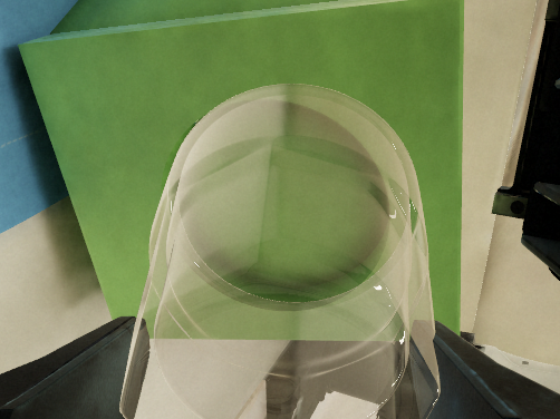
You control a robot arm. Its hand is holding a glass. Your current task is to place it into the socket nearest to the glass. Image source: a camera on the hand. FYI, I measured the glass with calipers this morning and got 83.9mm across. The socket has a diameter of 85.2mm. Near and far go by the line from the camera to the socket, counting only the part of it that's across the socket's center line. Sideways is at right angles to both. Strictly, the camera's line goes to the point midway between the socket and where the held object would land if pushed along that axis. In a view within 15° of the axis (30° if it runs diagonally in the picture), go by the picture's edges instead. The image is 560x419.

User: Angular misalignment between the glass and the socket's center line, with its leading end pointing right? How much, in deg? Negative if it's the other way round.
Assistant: -8

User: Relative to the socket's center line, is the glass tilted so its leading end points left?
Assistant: yes

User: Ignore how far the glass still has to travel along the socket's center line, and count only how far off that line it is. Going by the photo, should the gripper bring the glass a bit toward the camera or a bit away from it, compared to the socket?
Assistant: A bit away from the camera, 12.3 mm.

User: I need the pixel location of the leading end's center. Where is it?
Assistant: (293, 207)

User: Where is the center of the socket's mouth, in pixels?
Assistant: (272, 215)

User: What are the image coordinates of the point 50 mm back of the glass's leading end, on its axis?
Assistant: (286, 290)

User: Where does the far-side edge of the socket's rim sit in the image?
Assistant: (234, 299)

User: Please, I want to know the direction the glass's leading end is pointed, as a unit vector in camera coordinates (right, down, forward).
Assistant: [0.03, -0.51, 0.86]

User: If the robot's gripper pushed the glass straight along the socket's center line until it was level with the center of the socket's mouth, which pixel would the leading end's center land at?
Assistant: (298, 194)

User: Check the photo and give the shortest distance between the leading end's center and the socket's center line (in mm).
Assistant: 13.5 mm
